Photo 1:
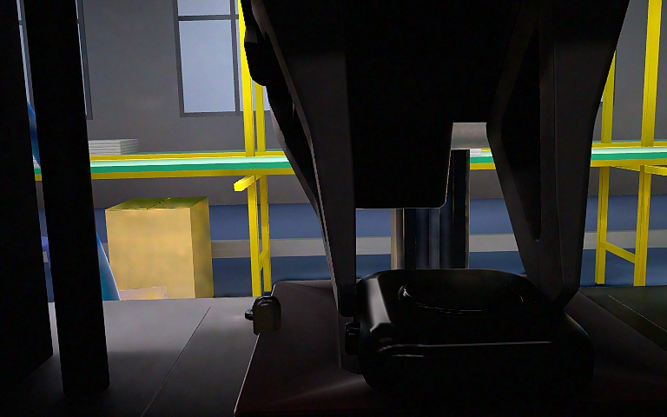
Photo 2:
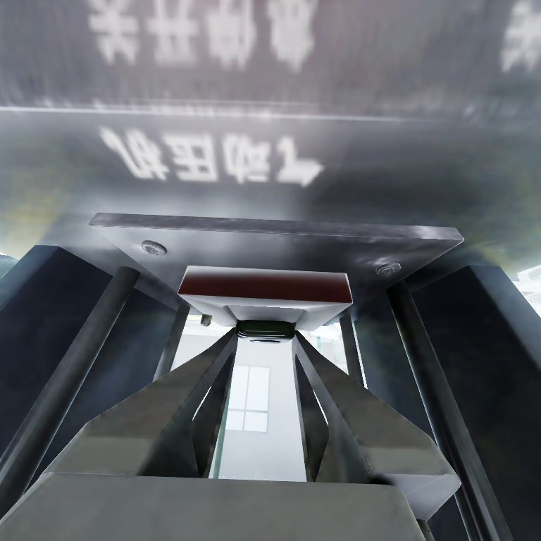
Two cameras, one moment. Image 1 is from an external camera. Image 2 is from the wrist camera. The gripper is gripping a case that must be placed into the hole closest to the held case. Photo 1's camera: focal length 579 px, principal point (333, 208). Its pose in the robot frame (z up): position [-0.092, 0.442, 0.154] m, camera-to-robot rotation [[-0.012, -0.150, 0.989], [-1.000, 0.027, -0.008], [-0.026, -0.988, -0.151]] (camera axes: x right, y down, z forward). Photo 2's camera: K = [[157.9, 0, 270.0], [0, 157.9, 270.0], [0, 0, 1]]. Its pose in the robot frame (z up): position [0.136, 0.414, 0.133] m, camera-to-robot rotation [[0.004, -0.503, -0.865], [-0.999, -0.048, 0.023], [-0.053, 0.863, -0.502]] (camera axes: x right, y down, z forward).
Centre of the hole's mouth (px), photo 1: (440, 322)
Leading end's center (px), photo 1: (456, 347)
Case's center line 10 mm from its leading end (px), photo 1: (458, 297)
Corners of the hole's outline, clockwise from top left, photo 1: (331, 291), (510, 286), (602, 369), (333, 376)
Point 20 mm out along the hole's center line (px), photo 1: (440, 234)
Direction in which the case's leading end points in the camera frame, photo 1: [0.01, 0.98, 0.18]
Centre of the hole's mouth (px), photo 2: (265, 318)
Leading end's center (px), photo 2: (266, 325)
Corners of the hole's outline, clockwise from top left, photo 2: (218, 304), (311, 309), (296, 328), (236, 324)
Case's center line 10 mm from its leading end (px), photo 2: (265, 340)
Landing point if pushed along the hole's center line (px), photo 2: (266, 324)
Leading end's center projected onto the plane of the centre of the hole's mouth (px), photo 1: (456, 352)
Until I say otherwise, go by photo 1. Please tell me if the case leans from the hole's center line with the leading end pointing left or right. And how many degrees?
1° left
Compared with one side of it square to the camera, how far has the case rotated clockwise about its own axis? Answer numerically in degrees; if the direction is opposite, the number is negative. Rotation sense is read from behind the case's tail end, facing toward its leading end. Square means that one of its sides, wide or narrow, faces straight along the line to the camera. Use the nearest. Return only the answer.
-13
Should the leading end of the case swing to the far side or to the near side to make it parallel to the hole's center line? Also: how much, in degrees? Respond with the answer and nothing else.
1° to the near side
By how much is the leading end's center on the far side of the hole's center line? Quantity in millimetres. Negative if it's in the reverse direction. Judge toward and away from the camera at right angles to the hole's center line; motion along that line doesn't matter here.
-16.6
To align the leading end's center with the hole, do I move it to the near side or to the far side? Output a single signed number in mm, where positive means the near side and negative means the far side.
-16.6
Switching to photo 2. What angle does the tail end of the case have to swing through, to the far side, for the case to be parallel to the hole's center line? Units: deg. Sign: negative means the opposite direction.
-2
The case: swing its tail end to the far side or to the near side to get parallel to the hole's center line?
Near side
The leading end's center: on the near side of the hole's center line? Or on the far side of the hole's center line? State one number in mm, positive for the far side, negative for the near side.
16.9
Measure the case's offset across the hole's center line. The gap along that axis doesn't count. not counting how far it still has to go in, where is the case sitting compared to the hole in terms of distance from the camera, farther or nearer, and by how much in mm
farther, 16.9 mm
